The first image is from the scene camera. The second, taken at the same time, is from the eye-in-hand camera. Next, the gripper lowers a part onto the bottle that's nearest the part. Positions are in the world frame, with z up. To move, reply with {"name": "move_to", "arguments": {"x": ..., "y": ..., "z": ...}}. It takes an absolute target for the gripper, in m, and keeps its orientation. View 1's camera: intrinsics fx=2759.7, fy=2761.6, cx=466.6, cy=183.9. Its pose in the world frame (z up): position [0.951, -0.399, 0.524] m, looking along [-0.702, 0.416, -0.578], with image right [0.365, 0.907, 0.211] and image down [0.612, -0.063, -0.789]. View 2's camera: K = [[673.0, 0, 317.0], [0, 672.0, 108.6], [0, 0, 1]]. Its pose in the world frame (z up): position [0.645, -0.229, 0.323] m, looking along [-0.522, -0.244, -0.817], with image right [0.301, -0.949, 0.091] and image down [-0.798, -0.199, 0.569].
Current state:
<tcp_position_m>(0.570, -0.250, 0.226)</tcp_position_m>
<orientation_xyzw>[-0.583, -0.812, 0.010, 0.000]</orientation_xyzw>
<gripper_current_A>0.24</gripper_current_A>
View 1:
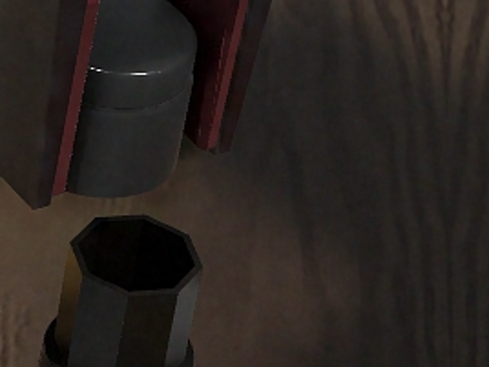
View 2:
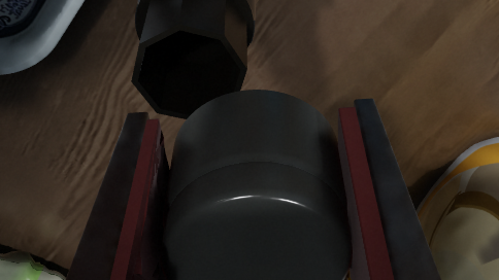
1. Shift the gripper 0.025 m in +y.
{"name": "move_to", "arguments": {"x": 0.570, "y": -0.225, "z": 0.226}}

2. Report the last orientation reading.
[-0.583, -0.812, 0.010, 0.000]
